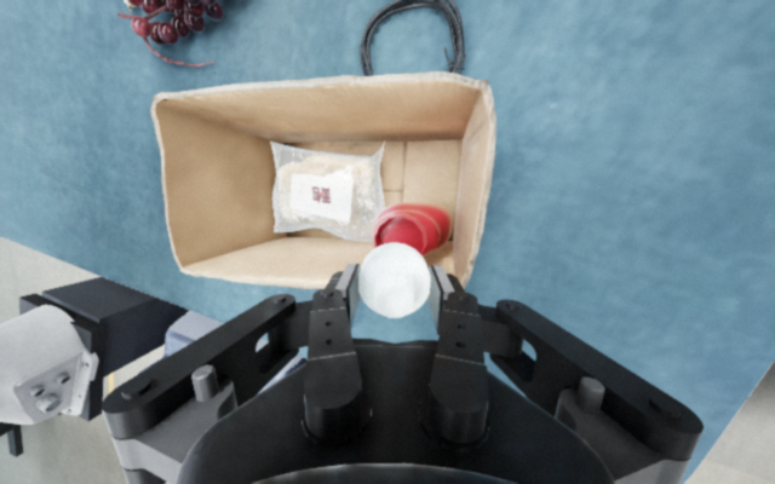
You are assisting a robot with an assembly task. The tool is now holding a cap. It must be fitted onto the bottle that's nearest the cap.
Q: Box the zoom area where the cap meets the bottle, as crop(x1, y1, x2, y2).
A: crop(310, 160, 490, 340)
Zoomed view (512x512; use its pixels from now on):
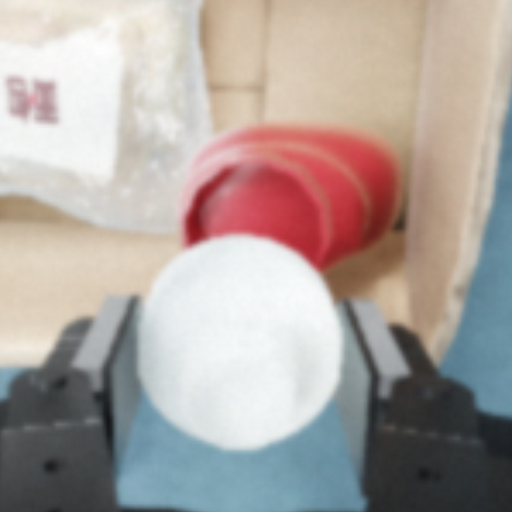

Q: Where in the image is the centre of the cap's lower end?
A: (239, 327)

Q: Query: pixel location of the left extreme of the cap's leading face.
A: (143, 327)

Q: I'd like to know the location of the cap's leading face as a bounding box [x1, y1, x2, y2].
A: [143, 234, 334, 413]

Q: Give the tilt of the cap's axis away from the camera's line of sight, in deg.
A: 21.7°

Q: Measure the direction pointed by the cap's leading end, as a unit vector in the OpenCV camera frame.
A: [0.02, -0.25, 0.97]

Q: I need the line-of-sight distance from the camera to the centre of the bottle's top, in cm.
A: 17.6 cm

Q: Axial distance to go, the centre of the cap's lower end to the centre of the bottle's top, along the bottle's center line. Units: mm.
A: Unclear from nearly end-on: about 12 to 31 mm. A look from the side would help.

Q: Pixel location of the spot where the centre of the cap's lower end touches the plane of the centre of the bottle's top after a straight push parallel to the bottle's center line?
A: (251, 306)

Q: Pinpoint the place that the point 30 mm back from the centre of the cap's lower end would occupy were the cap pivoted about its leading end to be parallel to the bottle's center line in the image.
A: (208, 377)

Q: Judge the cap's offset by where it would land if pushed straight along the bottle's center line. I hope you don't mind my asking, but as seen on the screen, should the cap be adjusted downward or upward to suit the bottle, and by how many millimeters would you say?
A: Upward, 17.9 mm

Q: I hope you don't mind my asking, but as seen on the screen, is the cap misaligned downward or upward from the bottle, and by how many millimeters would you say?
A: Downward, 17.9 mm

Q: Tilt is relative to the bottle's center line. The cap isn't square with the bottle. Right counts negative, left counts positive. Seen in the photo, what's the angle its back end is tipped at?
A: -10.8°

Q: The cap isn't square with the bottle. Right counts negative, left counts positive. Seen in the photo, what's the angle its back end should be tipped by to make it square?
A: 10.8°

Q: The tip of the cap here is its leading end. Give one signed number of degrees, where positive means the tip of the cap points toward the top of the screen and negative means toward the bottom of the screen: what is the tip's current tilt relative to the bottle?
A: 4.0

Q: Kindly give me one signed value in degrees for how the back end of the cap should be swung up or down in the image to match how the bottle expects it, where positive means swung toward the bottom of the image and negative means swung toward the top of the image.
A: -4.0°

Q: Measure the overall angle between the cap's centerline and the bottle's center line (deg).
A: 11.5°
